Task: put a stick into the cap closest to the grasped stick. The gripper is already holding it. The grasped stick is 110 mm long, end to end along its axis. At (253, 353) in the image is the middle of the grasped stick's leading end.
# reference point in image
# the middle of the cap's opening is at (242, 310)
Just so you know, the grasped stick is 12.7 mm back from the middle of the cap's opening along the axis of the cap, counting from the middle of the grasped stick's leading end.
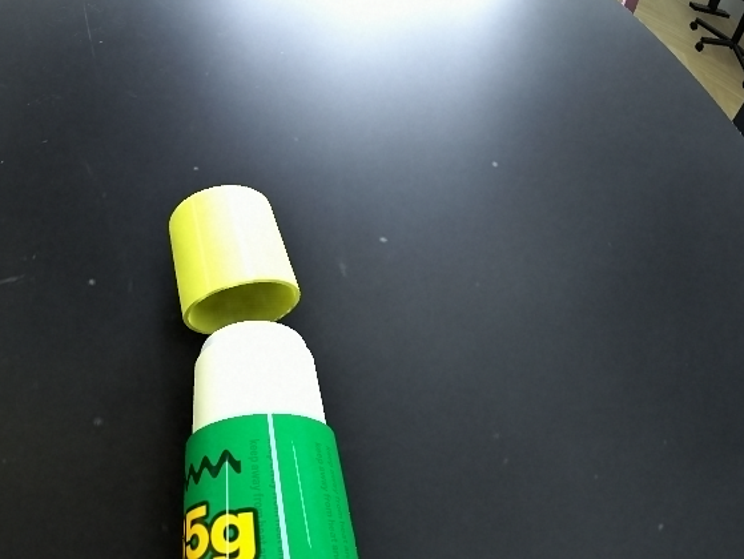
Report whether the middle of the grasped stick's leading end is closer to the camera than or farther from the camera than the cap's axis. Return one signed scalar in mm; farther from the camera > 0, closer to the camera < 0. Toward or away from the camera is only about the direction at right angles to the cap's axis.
-2.0
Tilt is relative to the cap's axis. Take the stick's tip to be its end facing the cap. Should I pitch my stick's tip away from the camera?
No.
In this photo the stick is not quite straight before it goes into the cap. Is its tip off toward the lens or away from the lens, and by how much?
Away from the lens, 19.7°
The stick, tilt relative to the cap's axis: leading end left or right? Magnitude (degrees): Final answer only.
8.1° right
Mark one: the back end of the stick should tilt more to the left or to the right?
right
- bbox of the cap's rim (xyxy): [188, 282, 294, 333]
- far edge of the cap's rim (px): (247, 329)
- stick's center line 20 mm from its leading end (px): (259, 427)
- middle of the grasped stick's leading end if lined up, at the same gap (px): (254, 356)
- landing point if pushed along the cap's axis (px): (241, 307)
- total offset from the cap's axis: 2.0 mm
